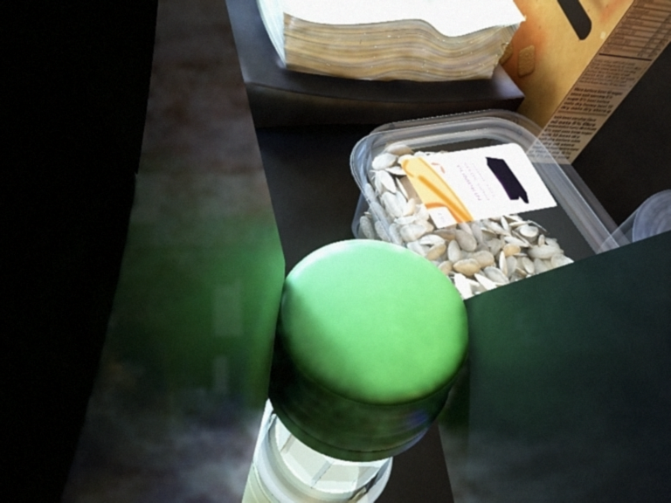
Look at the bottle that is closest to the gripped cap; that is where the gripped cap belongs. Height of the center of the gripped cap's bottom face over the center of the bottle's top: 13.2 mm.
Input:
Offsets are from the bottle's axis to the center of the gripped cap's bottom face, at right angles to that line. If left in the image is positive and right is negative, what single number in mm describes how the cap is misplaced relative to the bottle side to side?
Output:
+4 mm

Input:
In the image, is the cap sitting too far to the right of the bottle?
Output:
No

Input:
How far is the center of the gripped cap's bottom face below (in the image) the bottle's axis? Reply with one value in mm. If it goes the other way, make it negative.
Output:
+1

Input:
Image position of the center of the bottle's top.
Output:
(353,406)

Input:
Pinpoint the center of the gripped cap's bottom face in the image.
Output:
(354,375)

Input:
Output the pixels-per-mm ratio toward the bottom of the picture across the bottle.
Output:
5.8

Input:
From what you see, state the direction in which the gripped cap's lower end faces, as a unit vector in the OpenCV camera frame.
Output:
[-0.14, 0.61, 0.78]

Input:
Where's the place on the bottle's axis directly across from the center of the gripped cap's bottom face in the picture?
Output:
(379,371)

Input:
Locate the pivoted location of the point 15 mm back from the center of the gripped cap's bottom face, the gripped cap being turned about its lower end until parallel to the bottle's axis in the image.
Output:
(388,325)

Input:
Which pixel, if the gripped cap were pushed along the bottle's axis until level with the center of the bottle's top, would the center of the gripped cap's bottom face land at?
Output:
(330,410)
